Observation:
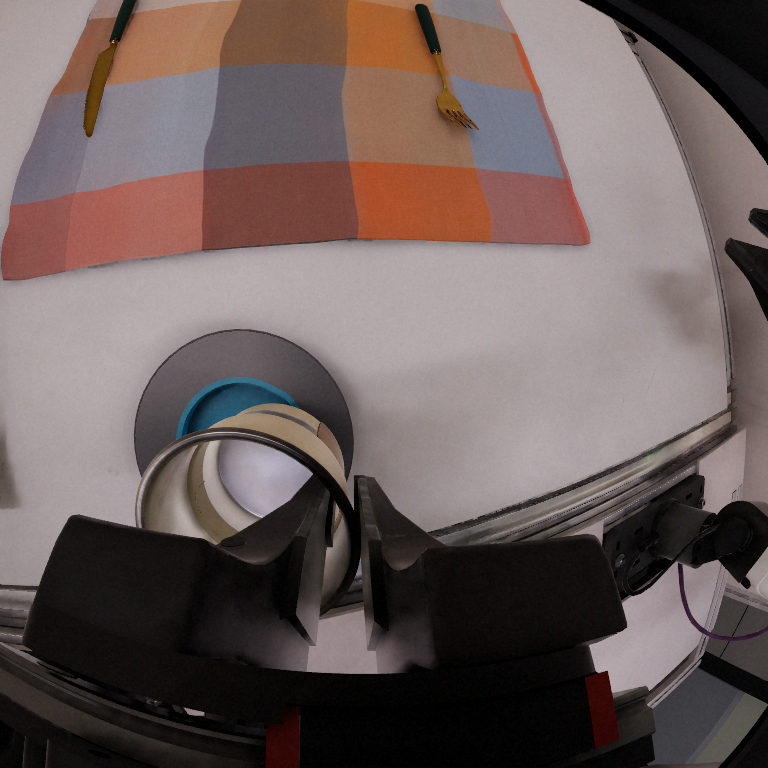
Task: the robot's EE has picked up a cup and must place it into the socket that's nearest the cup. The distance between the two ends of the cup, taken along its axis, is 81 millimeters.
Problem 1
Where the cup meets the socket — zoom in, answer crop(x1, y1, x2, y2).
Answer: crop(110, 280, 470, 640)
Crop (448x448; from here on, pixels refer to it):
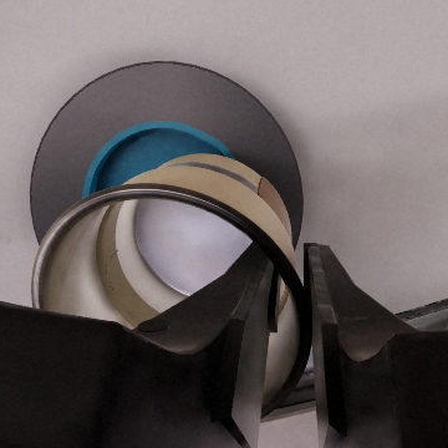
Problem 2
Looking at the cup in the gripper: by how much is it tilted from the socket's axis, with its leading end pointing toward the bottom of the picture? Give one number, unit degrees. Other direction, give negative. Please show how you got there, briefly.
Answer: Leading end at (208, 231)
50 mm back along its center line: (184, 281)
If it were straight, that would be at (210, 265)
The difference has a component of 16.9 px toward the bottom of the picture
At about 2.96 px/mm, that's 16.9 / 2.96 = 5.7 mm
Its tail end leans asin(5.7 / 50) = 7° that way, so its leading end points toward the top of the picture
Final answer: -7
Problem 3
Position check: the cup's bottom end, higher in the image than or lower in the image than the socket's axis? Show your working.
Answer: Leading end at (208, 231), socket at (163, 205)
Gap along the axis ≈ 14.1 mm
Pushed straight in, it lands at (208, 224)
Its miss has a component of 19.1 px toward the bottom of the picture
Scale that way ≈ 2.21 px/mm
Offset = 19.1 / 2.21 = 8.6 mm
Final answer: lower
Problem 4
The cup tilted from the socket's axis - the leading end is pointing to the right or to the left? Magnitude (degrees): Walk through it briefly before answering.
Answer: Leading end at (208, 231)
50 mm back along its center line: (184, 281)
If it were straight, that would be at (210, 265)
The difference has a component of 26.9 px to the left
At about 3.1 px/mm, that's 26.9 / 3.1 = 8.7 mm
Its tail end leans asin(8.7 / 50) = 10° that way, so its leading end points to the right
Final answer: 10° right
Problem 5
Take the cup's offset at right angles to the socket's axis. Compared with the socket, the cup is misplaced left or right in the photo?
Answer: Right
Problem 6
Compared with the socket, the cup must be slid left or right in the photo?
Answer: Left
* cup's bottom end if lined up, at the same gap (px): (160, 211)
